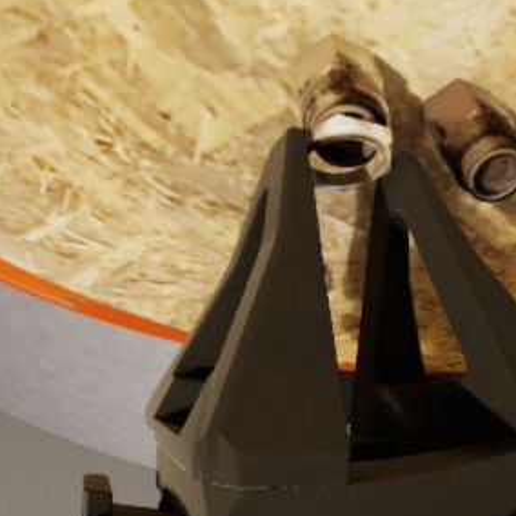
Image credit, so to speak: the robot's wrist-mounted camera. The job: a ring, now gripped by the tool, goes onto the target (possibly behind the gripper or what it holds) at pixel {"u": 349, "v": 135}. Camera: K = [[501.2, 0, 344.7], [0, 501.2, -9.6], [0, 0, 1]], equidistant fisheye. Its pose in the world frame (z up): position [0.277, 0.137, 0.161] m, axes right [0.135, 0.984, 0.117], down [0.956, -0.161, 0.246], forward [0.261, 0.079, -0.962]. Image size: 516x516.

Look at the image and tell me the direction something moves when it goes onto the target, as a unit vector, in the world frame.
[0.00, 0.00, -1.00]

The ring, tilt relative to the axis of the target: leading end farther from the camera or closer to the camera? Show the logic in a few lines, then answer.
If it were straight, the ring would be seen about 33° from end-on
It's seen about 52° from end-on
Its rear end leans 52 - 33 = 19° farther from the camera, so its leading end points closer to the camera
Answer: Closer

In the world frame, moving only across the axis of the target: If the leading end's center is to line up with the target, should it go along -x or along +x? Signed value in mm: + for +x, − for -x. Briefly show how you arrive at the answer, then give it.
Move right ≈ 3.2 mm, along [-0.05, 1.00, 0.00]
Move farther from the camera ≈ 0.6 mm, along [1.00, 0.05, 0.00]
x: 3.2 × -0.05 + 0.6 × 1.0 = 0.4 mm
Answer: 0.4

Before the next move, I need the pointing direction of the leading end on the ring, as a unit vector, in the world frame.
[-0.32, 0.04, -0.95]
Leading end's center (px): (340, 151)
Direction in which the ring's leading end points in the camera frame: [-0.12, -0.55, 0.83]
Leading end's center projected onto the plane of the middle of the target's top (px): (337, 136)
